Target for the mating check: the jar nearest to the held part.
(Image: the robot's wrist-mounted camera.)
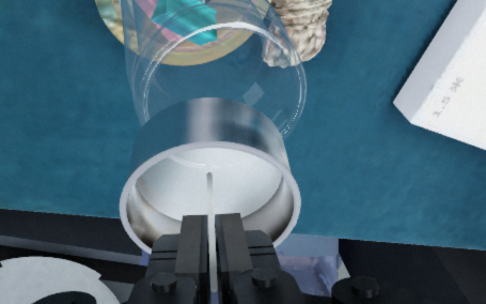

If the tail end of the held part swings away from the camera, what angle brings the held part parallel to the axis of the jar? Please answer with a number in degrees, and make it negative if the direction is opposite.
-5

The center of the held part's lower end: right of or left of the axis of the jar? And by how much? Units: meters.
Left, 0.011 m

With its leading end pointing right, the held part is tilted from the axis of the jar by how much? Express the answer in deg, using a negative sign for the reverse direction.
9
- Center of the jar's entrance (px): [224, 101]
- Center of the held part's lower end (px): [208, 159]
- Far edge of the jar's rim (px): [242, 160]
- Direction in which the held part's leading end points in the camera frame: [-0.06, -0.60, 0.79]
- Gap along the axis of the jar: 0.030 m
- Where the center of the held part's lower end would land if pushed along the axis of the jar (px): [195, 110]
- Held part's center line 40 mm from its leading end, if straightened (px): [234, 250]
